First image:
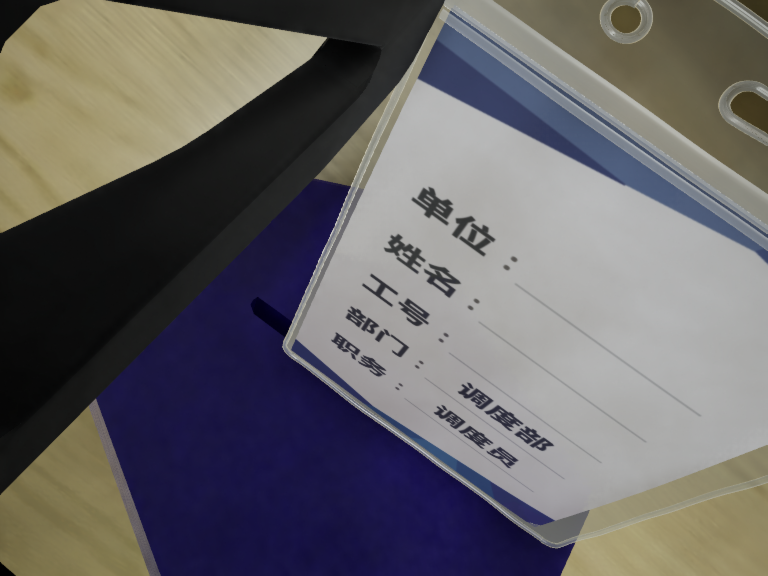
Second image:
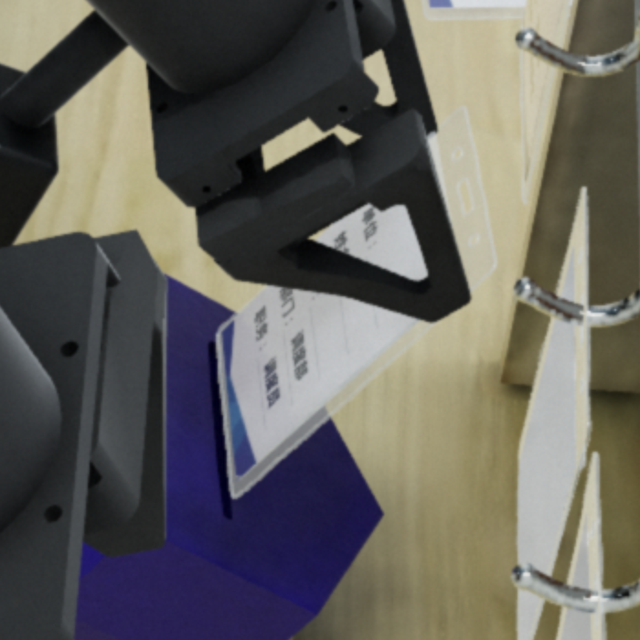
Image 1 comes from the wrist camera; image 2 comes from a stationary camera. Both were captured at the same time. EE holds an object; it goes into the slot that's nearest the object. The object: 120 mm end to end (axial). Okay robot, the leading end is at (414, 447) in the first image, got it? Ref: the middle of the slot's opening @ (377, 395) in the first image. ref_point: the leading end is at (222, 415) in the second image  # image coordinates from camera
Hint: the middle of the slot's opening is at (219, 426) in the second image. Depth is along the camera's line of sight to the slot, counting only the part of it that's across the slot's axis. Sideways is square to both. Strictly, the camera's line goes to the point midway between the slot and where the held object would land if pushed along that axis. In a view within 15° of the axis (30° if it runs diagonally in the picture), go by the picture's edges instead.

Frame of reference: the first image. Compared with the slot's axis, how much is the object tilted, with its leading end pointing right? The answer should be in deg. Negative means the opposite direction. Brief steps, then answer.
Leading end at (414, 447)
50 mm back along its center line: (511, 369)
If it were straight, that would be at (511, 374)
The difference has a component of 0.7 px right
At about 5.49 px/mm, that's 0.7 / 5.49 = 0.1 mm
Its rear end leans asin(0.1 / 50) = 0° that way
Answer: 0

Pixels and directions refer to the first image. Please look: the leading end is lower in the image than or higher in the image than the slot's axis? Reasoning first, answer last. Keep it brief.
Leading end at (414, 447), slot at (377, 395)
Gap along the axis ≈ 14.3 mm
Pushed straight in, it lands at (395, 462)
Its miss has a component of 65.1 px toward the bottom of the picture
Scale that way ≈ 3.99 px/mm
Offset = 65.1 / 3.99 = 16.3 mm
Answer: lower

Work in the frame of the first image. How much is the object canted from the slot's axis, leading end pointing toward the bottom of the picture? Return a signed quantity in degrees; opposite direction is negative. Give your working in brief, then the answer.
Leading end at (414, 447)
50 mm back along its center line: (511, 369)
If it were straight, that would be at (511, 374)
The difference has a component of 5.1 px toward the top of the picture
At about 5.67 px/mm, that's 5.1 / 5.67 = 0.9 mm
Its rear end leans asin(0.9 / 50) = 1° that way, so its leading end points toward the bottom of the picture
Answer: 1

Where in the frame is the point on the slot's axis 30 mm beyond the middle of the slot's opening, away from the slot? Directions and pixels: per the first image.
(416, 353)

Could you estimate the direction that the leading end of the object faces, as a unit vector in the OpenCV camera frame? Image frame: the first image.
[-0.29, 0.44, 0.85]

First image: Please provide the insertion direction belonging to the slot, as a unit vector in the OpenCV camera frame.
[-0.29, 0.43, 0.86]

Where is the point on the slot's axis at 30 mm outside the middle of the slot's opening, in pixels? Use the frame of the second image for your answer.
(279, 372)

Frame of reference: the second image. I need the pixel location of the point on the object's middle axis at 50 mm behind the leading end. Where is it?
(327, 321)

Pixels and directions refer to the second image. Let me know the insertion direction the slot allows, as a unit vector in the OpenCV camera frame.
[-0.66, 0.61, 0.45]

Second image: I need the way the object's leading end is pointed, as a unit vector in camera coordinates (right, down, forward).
[-0.67, 0.60, 0.43]

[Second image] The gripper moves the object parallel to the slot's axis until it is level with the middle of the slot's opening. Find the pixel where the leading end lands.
(193, 441)
